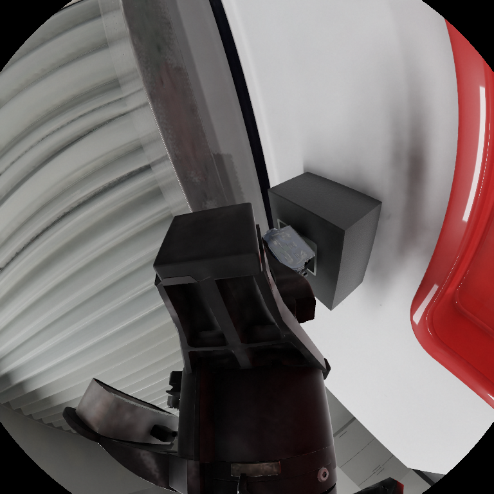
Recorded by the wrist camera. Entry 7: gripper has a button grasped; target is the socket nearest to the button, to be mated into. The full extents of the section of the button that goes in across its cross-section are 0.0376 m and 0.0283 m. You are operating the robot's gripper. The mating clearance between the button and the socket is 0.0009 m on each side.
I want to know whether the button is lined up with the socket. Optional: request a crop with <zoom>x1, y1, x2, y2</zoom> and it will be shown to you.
<zoom>260, 180, 370, 290</zoom>
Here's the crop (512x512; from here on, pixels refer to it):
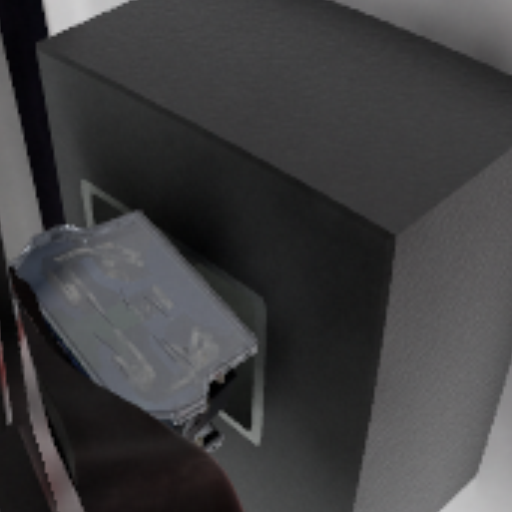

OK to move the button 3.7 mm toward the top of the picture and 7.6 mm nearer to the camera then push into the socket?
Not yet. That move goes the wrong way. Tilt the button's back end 6 degrees toward the bottom of the picture, pivoting on its leading end. Roll it 13 degrees anticlockwise, as seen from its back end. Shift the button 3.7 mm toward the top of the picture and 7.6 mm further from the camera. Then slide it straight in.

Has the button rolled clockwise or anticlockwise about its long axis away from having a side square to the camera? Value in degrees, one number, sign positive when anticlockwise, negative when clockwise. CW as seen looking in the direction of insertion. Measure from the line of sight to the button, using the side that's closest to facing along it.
+28

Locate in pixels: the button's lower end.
(183, 329)

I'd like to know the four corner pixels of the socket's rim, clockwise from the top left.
(89, 189), (255, 301), (251, 434), (106, 318)

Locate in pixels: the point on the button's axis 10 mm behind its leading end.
(132, 355)

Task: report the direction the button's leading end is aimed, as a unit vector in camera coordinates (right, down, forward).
[0.88, -0.39, 0.26]

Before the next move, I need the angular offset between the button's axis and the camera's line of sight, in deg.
62

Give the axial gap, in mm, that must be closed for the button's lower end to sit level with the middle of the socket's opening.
3.9 mm

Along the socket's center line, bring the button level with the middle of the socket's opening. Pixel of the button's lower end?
(201, 317)
